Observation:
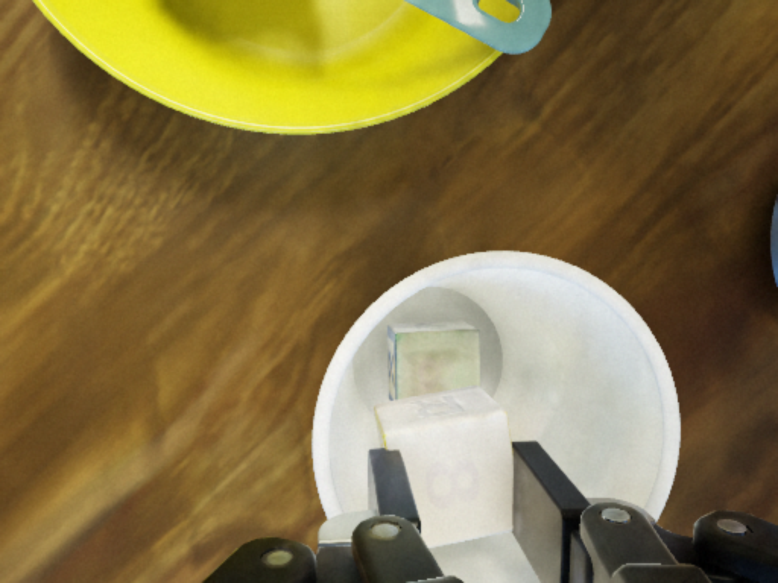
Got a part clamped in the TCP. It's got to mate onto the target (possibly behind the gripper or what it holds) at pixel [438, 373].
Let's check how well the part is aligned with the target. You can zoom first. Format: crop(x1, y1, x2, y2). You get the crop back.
crop(270, 260, 560, 550)
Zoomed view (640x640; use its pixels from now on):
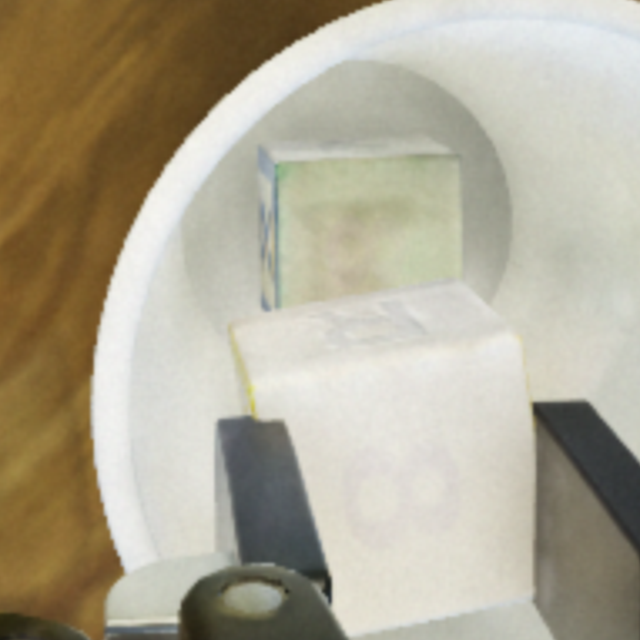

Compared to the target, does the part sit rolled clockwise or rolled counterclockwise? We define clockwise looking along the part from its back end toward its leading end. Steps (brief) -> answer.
Across its leading end, its midline runs from (244, 432) to (477, 388)
Matched to the target, that would run from (243, 417) to (478, 403)
So it's rolled about 8° counterclockwise
Answer: counterclockwise

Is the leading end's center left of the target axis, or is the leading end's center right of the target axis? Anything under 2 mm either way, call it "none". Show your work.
Leading end at (361, 410), target at (371, 251)
Gap along the axis ≈ 52.5 mm
Pushed straight on, it lands at (305, 311)
Its miss has a component of 66.2 px left
Scale that way ≈ 6.3 px/mm
Offset = 66.2 / 6.3 = 10.5 mm
Answer: left

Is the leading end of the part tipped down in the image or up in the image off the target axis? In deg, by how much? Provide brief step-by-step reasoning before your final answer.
Leading end at (361, 410)
20 mm back along its center line: (392, 465)
If it were straight, that would be at (392, 463)
The difference has a component of 2.2 px down in the image
At about 8.84 px/mm, that's 2.2 / 8.84 = 0.2 mm
Its back end leans asin(0.2 / 20) = 1° that way, so its leading end points up in the image
Answer: 1° up

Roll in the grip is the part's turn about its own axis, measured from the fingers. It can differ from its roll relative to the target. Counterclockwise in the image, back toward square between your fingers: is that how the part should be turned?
No

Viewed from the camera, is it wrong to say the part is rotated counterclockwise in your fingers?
No

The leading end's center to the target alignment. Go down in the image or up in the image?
up

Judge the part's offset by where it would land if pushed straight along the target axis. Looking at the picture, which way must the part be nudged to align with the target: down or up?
Up
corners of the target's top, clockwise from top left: (273, 160), (463, 152), (466, 339), (279, 350)
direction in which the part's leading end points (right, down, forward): [-0.10, -0.09, 0.99]
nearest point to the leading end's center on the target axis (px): (445, 332)
